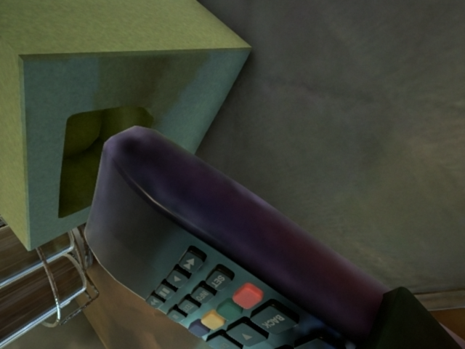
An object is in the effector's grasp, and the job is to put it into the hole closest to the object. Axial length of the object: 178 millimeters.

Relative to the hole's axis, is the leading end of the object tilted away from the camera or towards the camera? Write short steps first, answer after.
If it were straight, the object would be seen about 63° from end-on
It's seen about 73° from end-on
Its tail end leans 73 - 63 = 10° away from the camera, so its leading end points towards the camera
Answer: towards
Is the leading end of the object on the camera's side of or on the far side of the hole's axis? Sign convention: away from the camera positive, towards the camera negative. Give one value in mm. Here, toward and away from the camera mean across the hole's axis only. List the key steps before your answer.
Leading end at (106, 179), hole at (106, 162)
Gap along the axis ≈ 6.4 mm
Pushed straight in, it lands at (92, 164)
Its miss has a component of 6.3 px towards the camera
Scale that way ≈ 1.74 px/mm
Offset = 6.3 / 1.74 = 3.6 mm
Answer: -3.6
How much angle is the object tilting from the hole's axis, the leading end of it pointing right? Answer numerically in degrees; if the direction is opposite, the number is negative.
-13
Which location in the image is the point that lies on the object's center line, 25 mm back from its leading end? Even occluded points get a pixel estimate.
(177, 229)
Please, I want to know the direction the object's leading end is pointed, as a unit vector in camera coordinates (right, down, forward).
[-0.82, -0.58, -0.04]
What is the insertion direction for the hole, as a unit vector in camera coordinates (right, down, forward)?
[-0.70, -0.69, 0.19]
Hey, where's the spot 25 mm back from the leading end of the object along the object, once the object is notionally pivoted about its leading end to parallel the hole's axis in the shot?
(162, 243)
